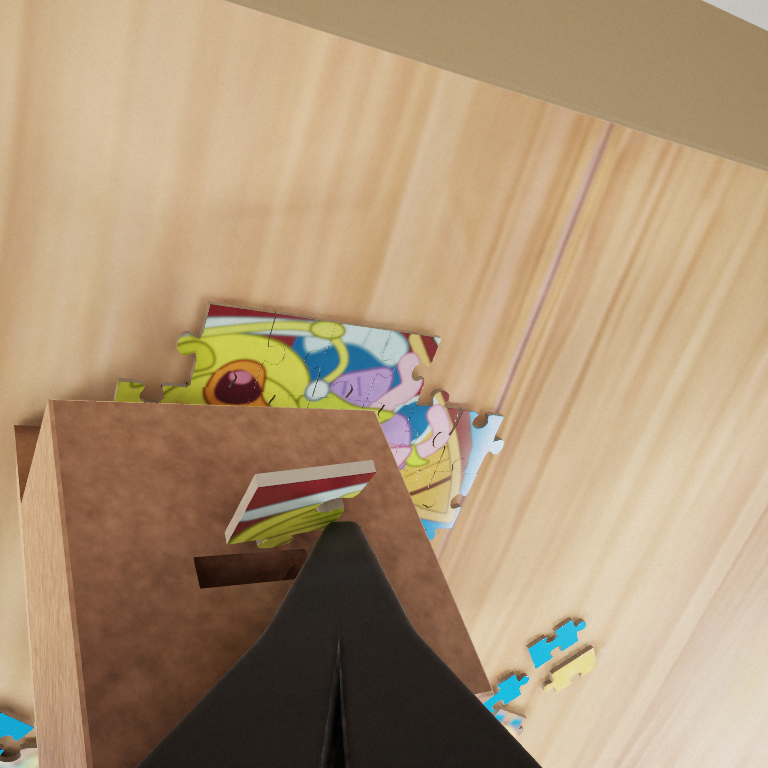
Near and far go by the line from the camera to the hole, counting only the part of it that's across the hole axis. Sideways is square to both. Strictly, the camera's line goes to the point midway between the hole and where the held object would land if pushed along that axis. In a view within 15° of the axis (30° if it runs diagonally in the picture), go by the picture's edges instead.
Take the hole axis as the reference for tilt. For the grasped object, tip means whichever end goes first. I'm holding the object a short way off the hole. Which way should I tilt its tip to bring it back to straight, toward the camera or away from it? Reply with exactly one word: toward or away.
toward

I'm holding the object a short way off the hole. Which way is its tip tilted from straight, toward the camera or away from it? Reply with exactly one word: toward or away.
away

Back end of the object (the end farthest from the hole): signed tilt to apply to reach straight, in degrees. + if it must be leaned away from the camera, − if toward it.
15.5°
